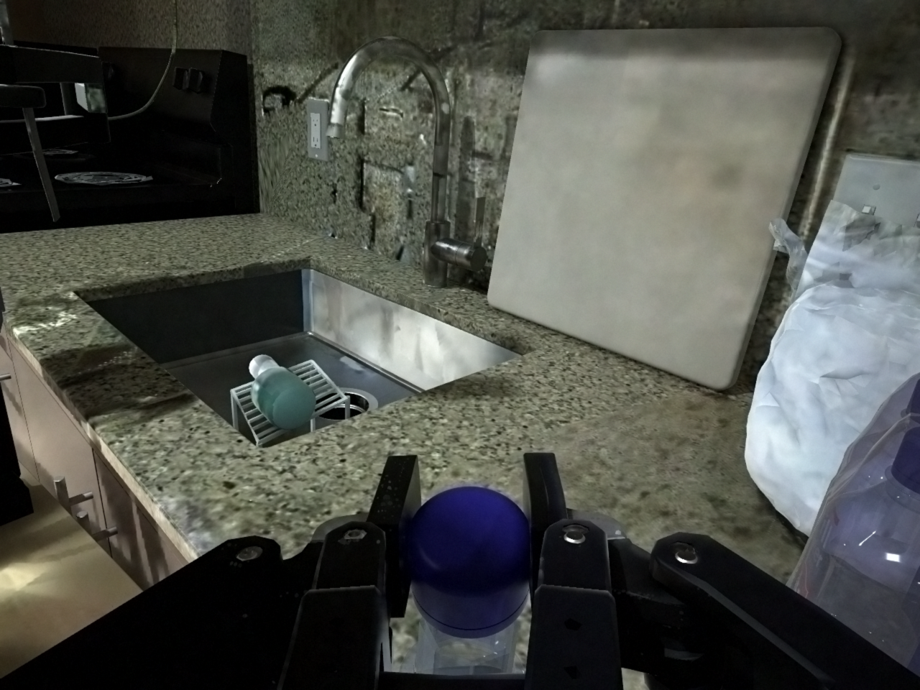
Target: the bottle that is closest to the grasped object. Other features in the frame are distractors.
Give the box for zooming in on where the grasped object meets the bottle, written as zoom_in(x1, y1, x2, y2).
zoom_in(360, 430, 620, 690)
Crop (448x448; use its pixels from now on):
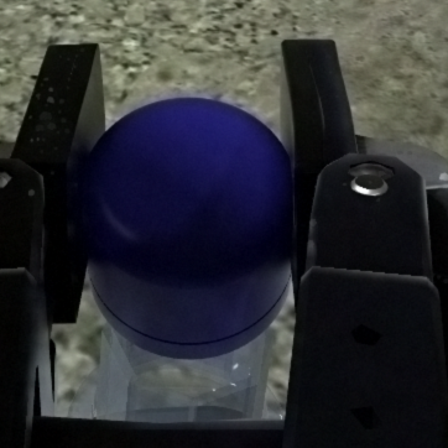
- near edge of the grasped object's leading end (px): (181, 360)
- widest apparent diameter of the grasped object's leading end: 204 px
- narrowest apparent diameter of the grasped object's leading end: 184 px
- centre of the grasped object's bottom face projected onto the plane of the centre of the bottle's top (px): (187, 291)
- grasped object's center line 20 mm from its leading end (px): (188, 173)
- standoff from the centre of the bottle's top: 6 mm
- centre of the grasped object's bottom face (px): (190, 261)

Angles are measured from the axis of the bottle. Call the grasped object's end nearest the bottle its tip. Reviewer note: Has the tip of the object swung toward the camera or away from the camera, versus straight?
The tip has swung 14° away from the camera.

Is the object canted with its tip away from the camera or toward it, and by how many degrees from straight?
Tip away from the camera, 14°
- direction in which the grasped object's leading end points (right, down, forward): [0.02, 0.81, 0.59]
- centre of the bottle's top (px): (188, 331)
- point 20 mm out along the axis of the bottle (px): (201, 217)
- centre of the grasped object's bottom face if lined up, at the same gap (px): (192, 300)

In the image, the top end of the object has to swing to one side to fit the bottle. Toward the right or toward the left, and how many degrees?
Toward the right, 4°

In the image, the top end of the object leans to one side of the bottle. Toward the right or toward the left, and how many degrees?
Toward the left, 4°
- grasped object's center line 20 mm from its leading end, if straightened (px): (202, 147)

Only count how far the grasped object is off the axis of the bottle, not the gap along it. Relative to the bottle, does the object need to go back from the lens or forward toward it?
Forward toward the lens, 7 mm.

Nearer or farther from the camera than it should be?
farther
